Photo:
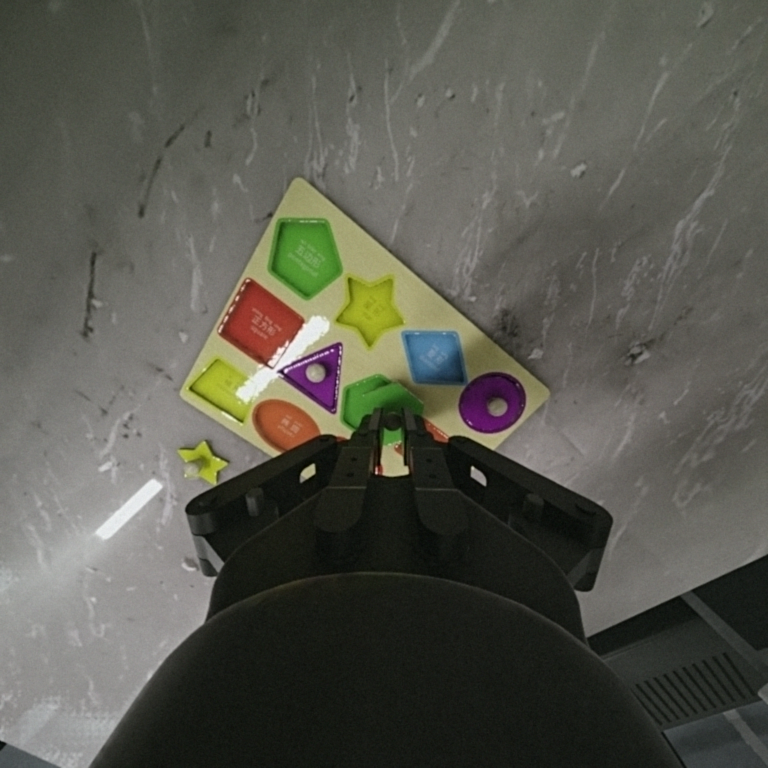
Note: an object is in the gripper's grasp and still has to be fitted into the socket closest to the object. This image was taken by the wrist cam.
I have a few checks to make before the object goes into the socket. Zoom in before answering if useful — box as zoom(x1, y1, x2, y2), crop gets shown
zoom(330, 330, 490, 490)
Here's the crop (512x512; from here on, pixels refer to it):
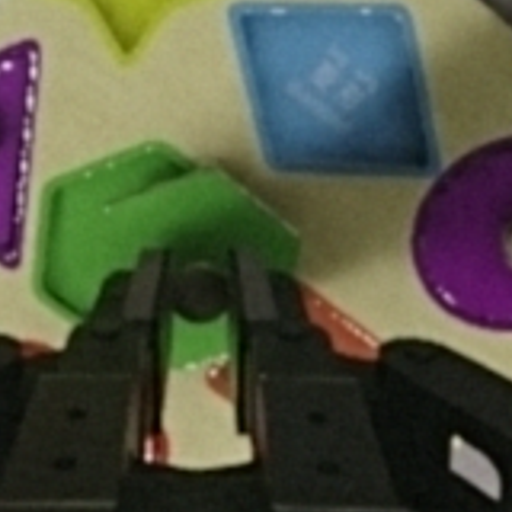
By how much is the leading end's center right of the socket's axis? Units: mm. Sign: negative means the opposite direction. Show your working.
Leading end at (193, 269), socket at (142, 255)
Gap along the axis ≈ 8.8 mm
Pushed straight in, it lands at (194, 255)
Its miss has a component of 51.0 px right
Scale that way ≈ 4.15 px/mm
Offset = 51.0 / 4.15 = 12.3 mm
=> 12.3
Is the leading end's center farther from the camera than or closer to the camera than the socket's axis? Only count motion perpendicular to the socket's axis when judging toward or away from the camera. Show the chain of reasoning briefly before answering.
Leading end at (193, 269), socket at (142, 255)
Gap along the axis ≈ 8.8 mm
Pushed straight in, it lands at (194, 255)
Its miss has a component of 5.7 px closer to the camera
Scale that way ≈ 3.87 px/mm
Offset = 5.7 / 3.87 = 1.5 mm
=> Closer
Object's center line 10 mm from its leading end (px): (193, 289)
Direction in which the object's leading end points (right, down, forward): [0.04, -0.29, 0.96]
